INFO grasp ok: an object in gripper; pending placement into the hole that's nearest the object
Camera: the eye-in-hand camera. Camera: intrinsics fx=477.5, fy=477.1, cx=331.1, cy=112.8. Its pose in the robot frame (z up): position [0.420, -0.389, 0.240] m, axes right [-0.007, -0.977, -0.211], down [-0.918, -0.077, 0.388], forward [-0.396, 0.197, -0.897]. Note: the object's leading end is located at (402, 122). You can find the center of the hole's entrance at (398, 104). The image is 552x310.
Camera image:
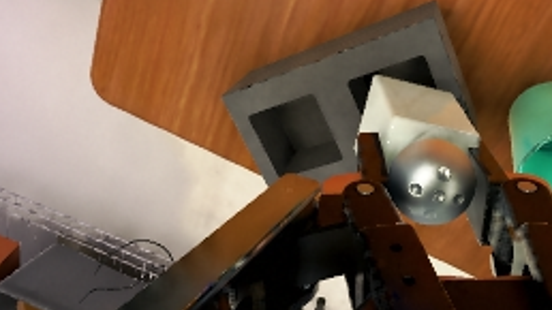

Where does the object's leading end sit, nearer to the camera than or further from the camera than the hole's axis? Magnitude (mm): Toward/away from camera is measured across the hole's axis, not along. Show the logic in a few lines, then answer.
Leading end at (402, 122), hole at (398, 104)
Gap along the axis ≈ 6.4 mm
Pushed straight in, it lands at (403, 116)
Its miss has a component of 10.2 px further from the camera
Scale that way ≈ 2.08 px/mm
Offset = 10.2 / 2.08 = 4.9 mm
Answer: further, 4.9 mm
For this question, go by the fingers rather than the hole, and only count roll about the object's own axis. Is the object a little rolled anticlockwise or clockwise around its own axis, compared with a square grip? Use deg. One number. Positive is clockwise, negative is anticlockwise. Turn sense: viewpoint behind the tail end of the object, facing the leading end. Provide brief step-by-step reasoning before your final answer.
Across its leading end, its midline runs from (363, 112) to (441, 131)
Square in the fingers, that would run from (362, 122) to (443, 121)
So it's rolled about 15° clockwise
Answer: 15
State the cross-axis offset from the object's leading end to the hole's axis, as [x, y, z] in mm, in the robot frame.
[5.3, 2.5, 0.0]
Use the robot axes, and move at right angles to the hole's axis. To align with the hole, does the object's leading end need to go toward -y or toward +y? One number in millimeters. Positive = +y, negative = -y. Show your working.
Move to the right ≈ -3.2 mm, along [-0.14, -0.99, 0.00]
Move further from the camera ≈ -4.9 mm, along [-0.99, 0.14, 0.00]
y: -3.2 × -0.99 + -4.9 × 0.14 = 2.5 mm
Answer: 2.5
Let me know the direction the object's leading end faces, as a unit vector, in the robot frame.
[-0.16, 0.19, -0.97]
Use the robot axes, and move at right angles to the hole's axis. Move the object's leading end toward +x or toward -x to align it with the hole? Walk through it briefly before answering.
Move to the right ≈ -3.2 mm, along [-0.14, -0.99, 0.00]
Move further from the camera ≈ -4.9 mm, along [-0.99, 0.14, 0.00]
x: -3.2 × -0.14 + -4.9 × -0.99 = 5.3 mm
Answer: +x
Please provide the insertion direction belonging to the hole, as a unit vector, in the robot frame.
[0.00, 0.00, -1.00]
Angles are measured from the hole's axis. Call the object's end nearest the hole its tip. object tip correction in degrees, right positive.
9
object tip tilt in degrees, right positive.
-9
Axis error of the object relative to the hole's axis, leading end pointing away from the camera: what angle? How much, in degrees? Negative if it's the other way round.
11
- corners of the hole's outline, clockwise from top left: (345, 81), (424, 53), (452, 128), (376, 150)
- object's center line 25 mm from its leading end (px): (410, 138)
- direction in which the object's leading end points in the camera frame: [0.02, -0.24, 0.97]
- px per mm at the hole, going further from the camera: 2.1
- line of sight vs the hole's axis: 22 degrees
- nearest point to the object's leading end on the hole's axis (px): (397, 110)
